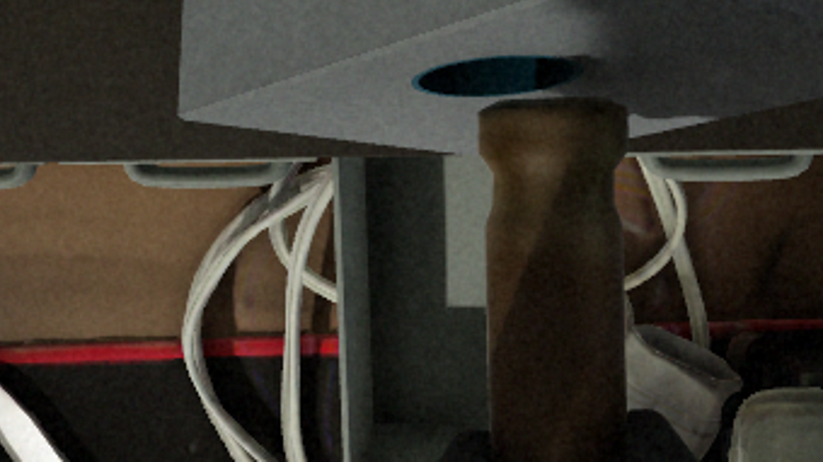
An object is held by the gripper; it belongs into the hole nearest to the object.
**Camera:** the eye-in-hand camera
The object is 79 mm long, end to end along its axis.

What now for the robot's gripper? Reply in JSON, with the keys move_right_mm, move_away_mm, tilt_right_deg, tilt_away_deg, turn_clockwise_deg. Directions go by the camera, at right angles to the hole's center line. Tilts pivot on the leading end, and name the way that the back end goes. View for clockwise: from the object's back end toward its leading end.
{"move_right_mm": -5.3, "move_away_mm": 2.3, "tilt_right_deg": 1, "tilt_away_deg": -11, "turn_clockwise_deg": 0}
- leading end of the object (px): (551, 97)
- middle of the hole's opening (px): (496, 77)
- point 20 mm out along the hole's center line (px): (508, 285)
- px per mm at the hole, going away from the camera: 2.4
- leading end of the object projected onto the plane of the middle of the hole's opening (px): (549, 68)
